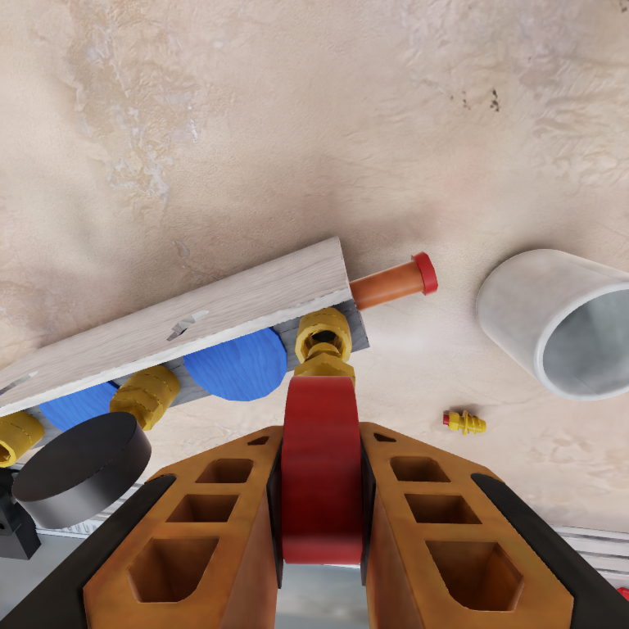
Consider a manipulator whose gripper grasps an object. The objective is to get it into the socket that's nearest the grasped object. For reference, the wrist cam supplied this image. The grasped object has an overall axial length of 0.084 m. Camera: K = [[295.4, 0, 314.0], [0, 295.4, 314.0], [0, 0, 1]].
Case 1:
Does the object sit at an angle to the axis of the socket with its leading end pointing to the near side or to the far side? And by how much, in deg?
1° to the far side
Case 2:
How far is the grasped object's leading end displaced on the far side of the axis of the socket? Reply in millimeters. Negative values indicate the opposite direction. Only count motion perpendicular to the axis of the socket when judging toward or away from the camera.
-2.8
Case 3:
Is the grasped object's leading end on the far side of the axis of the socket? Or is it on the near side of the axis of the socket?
near side
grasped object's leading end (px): (323, 354)
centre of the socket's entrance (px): (323, 349)
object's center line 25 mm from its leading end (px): (324, 386)
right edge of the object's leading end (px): (338, 354)
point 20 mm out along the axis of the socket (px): (322, 371)
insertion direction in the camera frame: [0.04, -0.41, 0.91]
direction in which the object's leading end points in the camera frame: [0.02, -0.39, 0.92]
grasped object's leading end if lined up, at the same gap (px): (323, 359)
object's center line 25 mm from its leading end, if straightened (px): (323, 387)
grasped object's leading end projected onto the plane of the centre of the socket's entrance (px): (323, 344)
